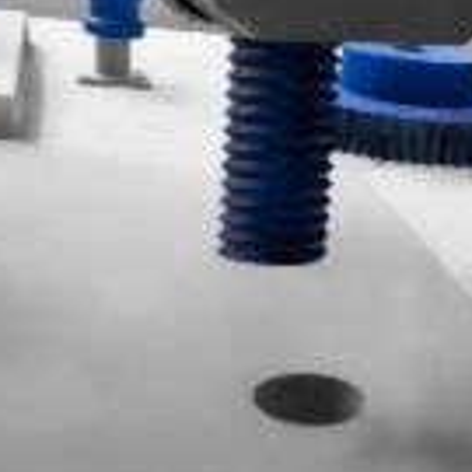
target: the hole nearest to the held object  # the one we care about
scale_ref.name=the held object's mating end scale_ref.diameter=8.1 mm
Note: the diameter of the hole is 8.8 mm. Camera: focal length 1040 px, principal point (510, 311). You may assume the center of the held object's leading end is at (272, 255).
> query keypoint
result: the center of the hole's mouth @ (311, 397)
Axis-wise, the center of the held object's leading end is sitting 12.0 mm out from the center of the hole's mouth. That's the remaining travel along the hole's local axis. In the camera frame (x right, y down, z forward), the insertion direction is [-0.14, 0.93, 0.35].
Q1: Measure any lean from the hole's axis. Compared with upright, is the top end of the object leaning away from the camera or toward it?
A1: away
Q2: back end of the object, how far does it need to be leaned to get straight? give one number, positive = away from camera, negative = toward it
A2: -7°
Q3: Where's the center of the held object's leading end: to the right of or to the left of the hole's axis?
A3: Left
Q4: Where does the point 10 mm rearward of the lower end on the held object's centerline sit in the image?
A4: (280, 121)
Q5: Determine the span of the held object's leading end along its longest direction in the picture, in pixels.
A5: 111
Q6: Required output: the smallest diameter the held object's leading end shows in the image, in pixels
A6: 22
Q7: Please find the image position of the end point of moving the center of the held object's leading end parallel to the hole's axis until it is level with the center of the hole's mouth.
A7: (262, 397)
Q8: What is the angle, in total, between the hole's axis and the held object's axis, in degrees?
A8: 7
